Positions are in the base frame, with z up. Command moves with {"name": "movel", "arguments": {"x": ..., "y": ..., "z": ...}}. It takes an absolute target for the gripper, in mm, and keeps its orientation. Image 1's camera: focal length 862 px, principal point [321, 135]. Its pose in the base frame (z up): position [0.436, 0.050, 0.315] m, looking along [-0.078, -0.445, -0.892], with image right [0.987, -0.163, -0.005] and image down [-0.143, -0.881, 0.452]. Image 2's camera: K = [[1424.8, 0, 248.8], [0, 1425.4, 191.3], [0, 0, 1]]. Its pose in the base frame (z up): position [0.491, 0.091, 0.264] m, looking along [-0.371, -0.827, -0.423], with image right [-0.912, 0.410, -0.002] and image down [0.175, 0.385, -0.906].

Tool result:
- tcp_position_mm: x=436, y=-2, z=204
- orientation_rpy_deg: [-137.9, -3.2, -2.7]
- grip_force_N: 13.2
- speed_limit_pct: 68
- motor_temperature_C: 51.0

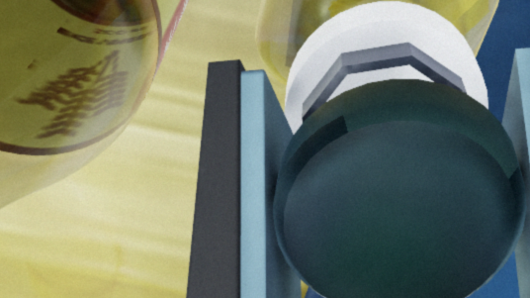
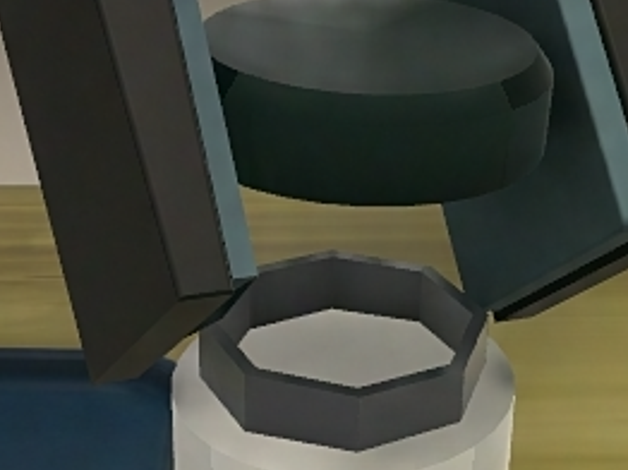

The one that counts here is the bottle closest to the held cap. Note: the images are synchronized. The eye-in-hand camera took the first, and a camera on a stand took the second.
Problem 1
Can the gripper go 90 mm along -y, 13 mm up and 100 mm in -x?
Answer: {"name": "movel", "arguments": {"x": 336, "y": -92, "z": 217}}
